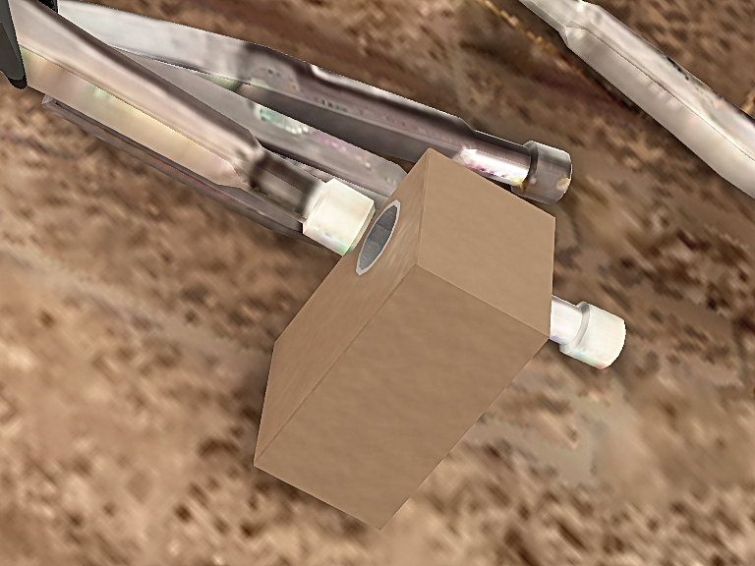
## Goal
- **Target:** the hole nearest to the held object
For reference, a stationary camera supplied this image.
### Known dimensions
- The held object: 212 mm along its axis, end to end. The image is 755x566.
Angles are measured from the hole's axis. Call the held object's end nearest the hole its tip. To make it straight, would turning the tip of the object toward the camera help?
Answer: No
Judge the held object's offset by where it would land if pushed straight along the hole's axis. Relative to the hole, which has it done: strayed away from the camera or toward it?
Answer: away
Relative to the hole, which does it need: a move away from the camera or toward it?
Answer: toward
